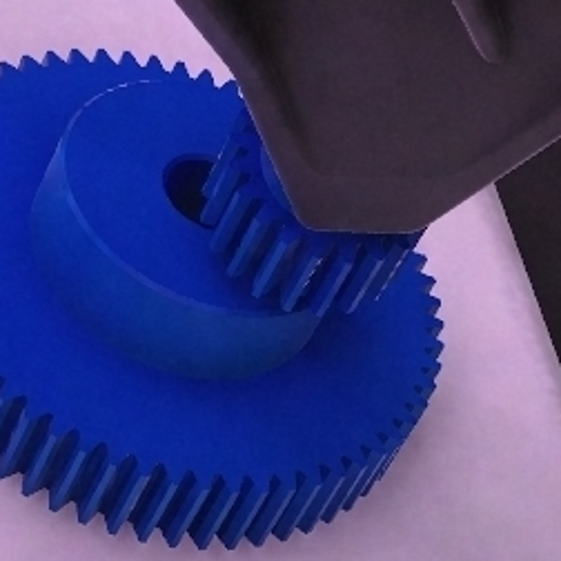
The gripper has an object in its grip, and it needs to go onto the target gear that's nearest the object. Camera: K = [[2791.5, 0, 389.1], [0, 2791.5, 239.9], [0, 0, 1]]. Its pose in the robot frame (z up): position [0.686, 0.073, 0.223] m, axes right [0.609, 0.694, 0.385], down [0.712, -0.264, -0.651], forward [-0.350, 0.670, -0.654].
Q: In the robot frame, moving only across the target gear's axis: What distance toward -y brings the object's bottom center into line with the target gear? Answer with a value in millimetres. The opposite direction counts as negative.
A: 2
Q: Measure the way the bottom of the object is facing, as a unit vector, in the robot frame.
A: [-0.10, 0.18, -0.98]
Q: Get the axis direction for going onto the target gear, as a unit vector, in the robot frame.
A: [0.00, 0.00, -1.00]
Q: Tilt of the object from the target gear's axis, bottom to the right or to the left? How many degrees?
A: 0 degrees
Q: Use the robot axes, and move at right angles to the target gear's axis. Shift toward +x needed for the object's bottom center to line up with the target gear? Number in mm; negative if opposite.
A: -10
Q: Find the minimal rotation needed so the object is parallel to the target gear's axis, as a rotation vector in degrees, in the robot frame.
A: [-10, -6, 0]
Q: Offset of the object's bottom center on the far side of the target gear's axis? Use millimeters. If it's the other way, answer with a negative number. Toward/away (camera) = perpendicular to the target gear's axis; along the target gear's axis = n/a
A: -3
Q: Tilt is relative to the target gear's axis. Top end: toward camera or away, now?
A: toward
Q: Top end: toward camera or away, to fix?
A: away
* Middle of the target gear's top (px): (212, 192)
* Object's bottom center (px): (303, 223)
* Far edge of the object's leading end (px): (342, 149)
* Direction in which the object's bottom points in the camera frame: [-0.32, 0.52, 0.80]
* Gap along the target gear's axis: 5 mm
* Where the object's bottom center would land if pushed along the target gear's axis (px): (285, 256)
